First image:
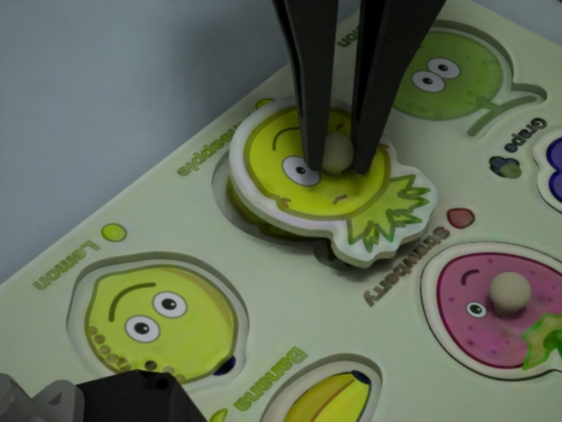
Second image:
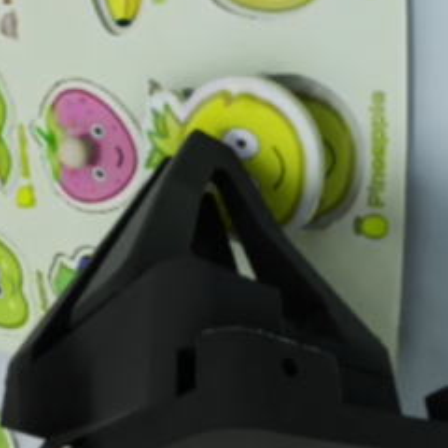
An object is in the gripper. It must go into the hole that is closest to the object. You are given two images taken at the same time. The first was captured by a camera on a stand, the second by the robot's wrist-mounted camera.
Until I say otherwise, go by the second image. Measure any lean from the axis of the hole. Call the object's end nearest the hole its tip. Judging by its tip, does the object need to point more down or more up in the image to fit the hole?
up
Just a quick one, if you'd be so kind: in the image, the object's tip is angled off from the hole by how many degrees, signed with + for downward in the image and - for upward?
+1.6°
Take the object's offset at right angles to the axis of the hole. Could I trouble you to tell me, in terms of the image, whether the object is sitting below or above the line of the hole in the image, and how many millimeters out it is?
Above, 1.5 mm
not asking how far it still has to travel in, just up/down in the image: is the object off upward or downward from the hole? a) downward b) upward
b
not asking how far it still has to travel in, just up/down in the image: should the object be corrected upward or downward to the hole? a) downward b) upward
a
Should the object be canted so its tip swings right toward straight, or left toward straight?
Left
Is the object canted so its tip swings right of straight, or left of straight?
Right
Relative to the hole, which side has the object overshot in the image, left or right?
Left
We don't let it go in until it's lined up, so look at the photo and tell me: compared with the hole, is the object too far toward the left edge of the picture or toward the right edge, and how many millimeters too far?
Toward the left edge, 7.3 mm
